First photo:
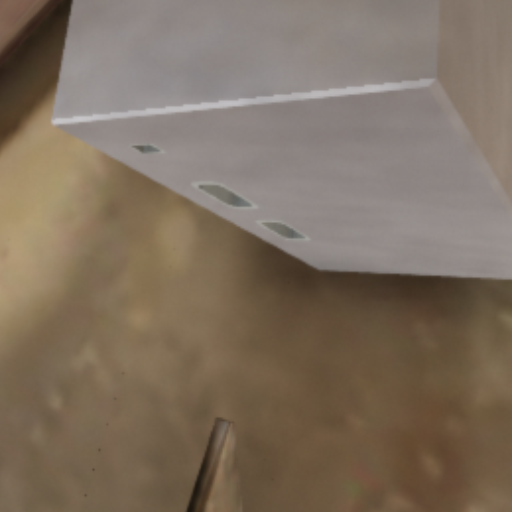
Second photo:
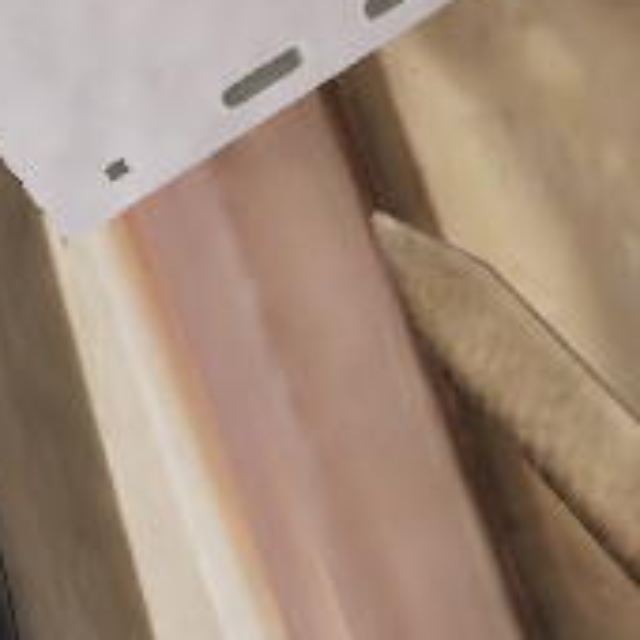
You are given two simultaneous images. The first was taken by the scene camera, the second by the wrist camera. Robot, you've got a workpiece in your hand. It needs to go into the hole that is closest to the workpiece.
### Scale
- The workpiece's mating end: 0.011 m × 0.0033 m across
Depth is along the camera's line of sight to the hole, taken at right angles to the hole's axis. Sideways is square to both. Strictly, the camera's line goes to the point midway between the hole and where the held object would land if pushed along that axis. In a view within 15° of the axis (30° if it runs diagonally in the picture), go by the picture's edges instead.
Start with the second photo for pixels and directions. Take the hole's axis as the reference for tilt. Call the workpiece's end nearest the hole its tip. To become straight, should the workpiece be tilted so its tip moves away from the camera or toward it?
It should be tilted so its tip moves away from the camera.
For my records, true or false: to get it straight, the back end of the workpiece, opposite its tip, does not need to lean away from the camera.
True
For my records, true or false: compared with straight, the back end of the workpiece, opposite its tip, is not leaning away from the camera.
False
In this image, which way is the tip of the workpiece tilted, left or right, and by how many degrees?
Left, 2 degrees
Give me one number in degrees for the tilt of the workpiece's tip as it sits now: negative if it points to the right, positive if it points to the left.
+2°
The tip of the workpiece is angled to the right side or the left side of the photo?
It is angled to the left side.
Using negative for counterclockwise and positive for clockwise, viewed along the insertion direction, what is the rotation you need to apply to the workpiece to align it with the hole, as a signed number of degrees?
+11°
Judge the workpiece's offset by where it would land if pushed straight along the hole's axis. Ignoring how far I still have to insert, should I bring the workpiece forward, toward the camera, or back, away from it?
I should bring it back.
